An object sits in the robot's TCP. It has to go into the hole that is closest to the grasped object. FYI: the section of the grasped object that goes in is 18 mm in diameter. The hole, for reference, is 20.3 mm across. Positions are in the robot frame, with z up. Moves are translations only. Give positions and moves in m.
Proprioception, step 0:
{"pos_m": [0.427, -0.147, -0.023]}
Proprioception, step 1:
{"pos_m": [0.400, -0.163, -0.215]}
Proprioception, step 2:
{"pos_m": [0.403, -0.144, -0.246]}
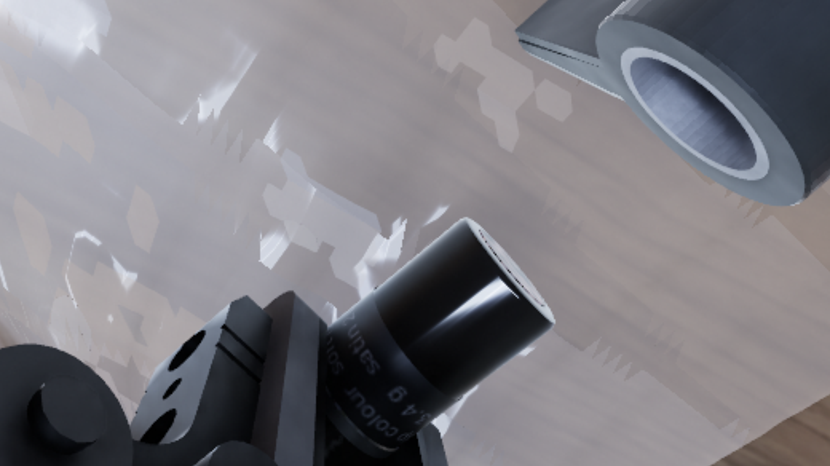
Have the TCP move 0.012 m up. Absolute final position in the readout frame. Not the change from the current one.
[0.403, -0.144, -0.234]

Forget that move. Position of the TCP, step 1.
[0.400, -0.163, -0.215]
